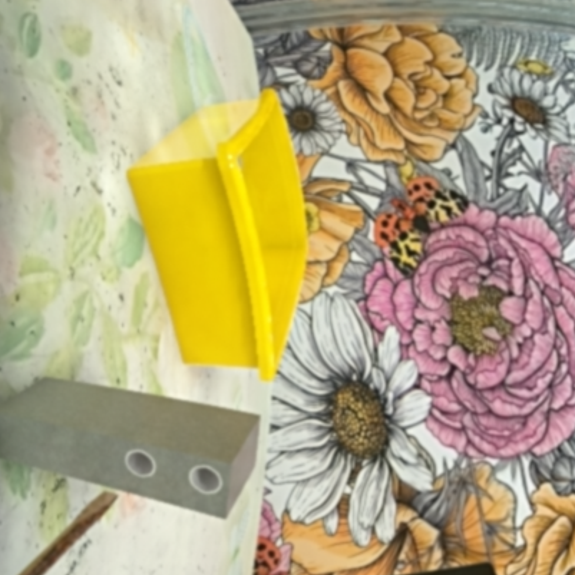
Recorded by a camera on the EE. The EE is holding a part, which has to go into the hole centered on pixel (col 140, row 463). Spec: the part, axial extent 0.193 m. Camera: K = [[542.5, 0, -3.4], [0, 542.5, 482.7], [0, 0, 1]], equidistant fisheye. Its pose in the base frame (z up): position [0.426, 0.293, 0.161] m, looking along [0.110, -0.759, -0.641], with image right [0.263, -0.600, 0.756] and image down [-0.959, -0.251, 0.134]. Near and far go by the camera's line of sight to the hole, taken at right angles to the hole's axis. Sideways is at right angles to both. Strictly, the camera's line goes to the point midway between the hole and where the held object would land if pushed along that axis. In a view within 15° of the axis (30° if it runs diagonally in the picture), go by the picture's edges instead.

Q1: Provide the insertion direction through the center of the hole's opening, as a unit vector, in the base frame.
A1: [0.70, -0.72, 0.00]
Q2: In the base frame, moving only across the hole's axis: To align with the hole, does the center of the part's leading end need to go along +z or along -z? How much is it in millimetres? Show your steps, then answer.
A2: Move right ≈ 0.2 mm, along [-0.49, -0.47, 0.73]
Move to the far side ≈ 9.4 mm, along [-0.53, -0.51, -0.68]
z: 0.2 × 0.73 + 9.4 × -0.68 = -6.2 mm
So: 6.2 mm -z
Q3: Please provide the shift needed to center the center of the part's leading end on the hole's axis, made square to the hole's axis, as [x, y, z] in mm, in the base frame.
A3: [-5.1, -4.9, -6.2]
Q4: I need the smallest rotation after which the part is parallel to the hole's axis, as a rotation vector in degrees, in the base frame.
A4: [0, 0, 0]
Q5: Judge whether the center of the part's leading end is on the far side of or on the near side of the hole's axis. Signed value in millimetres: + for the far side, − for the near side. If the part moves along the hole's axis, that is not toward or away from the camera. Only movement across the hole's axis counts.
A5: -9.4
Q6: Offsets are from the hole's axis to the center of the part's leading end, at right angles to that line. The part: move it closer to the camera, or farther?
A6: Farther
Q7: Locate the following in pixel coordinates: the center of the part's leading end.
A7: x=111, y=493
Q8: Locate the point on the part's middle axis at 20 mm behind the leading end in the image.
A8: x=78, y=527
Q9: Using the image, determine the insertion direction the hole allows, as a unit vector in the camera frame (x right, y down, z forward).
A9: [0.61, -0.49, 0.62]
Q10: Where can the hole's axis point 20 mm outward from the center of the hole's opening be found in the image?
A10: x=115, y=490
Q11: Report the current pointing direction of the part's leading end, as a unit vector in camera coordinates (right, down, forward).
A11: [0.62, -0.48, 0.62]
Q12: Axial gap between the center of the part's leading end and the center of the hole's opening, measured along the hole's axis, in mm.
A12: 32.8 mm
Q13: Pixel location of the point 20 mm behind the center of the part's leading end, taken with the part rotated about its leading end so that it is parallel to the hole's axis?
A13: x=79, y=527
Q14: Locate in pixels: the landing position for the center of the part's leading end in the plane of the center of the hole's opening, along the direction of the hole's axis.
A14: x=153, y=448
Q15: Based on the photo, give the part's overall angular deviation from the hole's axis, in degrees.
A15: 1
